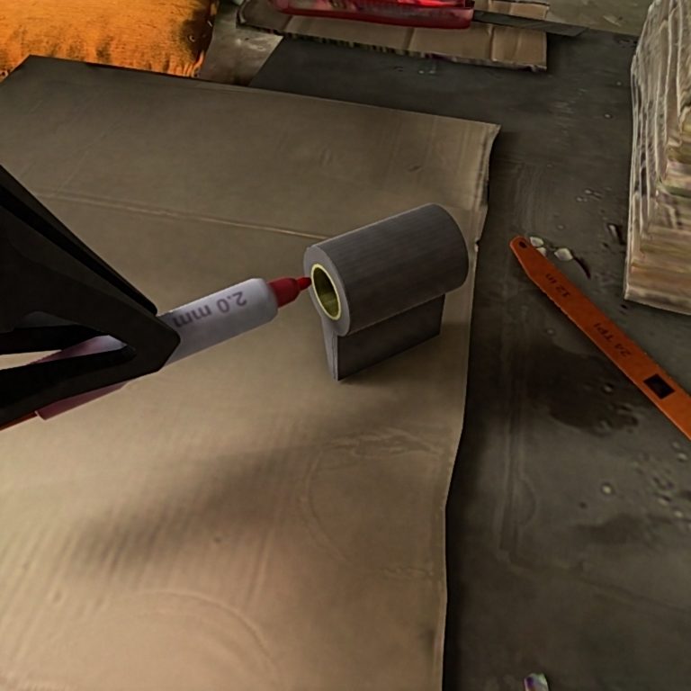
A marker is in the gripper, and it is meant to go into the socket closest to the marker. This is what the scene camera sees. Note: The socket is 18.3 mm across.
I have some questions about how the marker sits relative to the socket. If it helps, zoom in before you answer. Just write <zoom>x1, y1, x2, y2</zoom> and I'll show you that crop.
<zoom>160, 150, 390, 380</zoom>
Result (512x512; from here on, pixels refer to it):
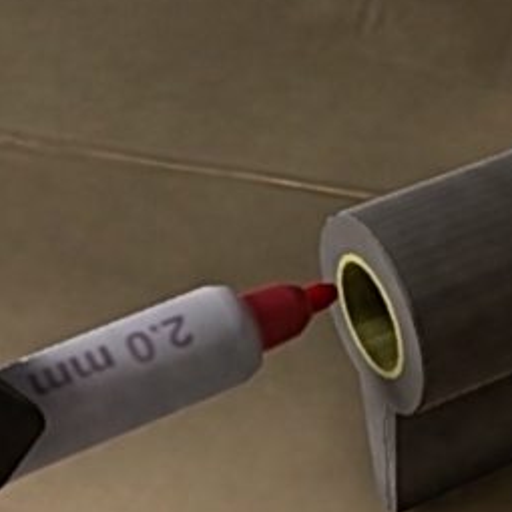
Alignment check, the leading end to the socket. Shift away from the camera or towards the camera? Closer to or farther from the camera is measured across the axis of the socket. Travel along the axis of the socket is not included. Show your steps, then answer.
Leading end at (338, 289), socket at (369, 317)
Gap along the axis ≈ 1.6 mm
Pushed straight in, it lands at (347, 286)
Its miss has a component of 9.6 px away from the camera
Scale that way ≈ 2.21 px/mm
Offset = 9.6 / 2.21 = 4.3 mm
=> towards
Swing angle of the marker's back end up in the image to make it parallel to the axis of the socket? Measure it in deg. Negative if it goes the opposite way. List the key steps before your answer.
Leading end at (338, 289)
30 mm back along its center line: (164, 360)
If it were straight, that would be at (162, 356)
The difference has a component of 4.3 px down in the image
At about 6.68 px/mm, that's 4.3 / 6.68 = 0.6 mm
Its back end leans asin(0.6 / 30) = 1° that way, so its leading end points up in the image
=> 1
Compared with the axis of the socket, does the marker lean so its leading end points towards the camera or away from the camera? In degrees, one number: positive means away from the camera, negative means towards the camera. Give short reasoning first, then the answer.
If it were straight, the marker would be seen about 70° from end-on
It's seen about 71° from end-on
Its back end leans 71 - 70 = 1° away from the camera, so its leading end points towards the camera
=> -1
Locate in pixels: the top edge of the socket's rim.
(347, 261)
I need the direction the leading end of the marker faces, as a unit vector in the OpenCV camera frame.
[0.86, -0.39, 0.34]
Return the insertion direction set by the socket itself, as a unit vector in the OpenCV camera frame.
[0.86, -0.37, 0.35]
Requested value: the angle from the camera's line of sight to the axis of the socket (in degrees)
70°
